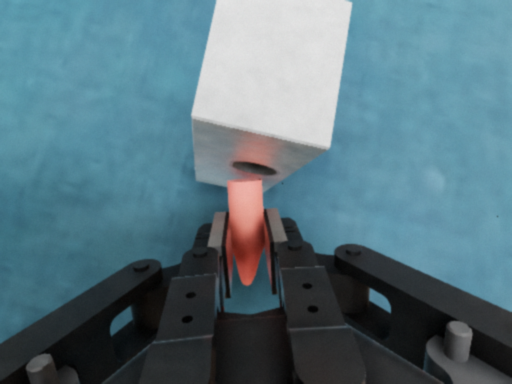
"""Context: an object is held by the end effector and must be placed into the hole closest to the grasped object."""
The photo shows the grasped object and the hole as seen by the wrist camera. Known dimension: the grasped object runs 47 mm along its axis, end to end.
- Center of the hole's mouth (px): [254, 168]
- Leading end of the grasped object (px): [244, 180]
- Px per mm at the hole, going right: 2.5
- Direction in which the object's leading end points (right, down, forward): [-0.05, -0.99, -0.12]
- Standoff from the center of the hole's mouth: 3.1 mm
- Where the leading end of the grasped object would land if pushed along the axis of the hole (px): [245, 173]
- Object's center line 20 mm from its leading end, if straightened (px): [235, 224]
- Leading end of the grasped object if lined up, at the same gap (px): [252, 175]

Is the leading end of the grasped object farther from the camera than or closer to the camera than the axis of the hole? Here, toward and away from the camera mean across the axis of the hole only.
Farther

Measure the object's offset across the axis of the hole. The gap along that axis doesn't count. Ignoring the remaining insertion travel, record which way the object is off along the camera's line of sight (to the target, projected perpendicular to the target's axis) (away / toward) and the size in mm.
Away, 12.8 mm

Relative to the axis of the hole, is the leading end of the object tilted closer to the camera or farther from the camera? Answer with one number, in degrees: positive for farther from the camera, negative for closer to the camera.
-16

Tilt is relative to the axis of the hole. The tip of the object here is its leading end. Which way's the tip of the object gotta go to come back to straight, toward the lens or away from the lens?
Away

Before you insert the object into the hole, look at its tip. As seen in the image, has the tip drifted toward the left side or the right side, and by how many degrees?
The left side, 14 degrees

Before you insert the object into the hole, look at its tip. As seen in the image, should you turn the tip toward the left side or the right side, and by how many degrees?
The right side, 14 degrees
